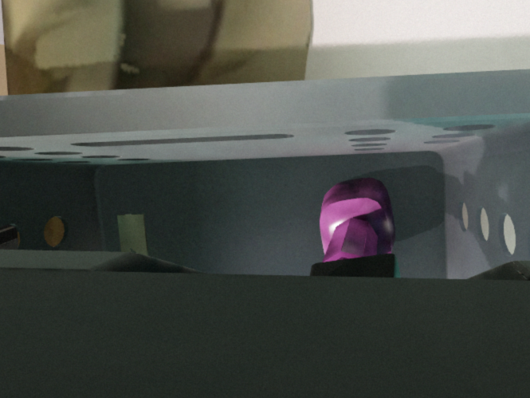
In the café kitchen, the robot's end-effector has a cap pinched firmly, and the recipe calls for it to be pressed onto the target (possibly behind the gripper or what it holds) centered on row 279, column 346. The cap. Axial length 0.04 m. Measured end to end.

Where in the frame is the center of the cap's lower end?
(360, 296)
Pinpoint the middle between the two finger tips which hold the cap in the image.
(355, 338)
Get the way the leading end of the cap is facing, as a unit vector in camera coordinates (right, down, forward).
[0.05, -0.30, 0.95]
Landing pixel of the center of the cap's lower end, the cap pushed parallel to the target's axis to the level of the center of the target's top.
(363, 273)
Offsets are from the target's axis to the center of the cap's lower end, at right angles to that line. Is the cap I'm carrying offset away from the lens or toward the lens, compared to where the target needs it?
It's offset toward the lens.
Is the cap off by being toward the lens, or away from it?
Toward the lens, 2 mm.
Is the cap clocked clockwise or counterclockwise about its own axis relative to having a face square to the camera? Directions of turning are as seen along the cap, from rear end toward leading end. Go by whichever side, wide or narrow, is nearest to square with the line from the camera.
counterclockwise
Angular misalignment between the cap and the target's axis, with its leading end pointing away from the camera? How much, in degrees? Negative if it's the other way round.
-9
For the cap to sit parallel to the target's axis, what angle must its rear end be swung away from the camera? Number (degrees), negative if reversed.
-9
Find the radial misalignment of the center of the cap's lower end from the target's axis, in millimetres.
5 mm
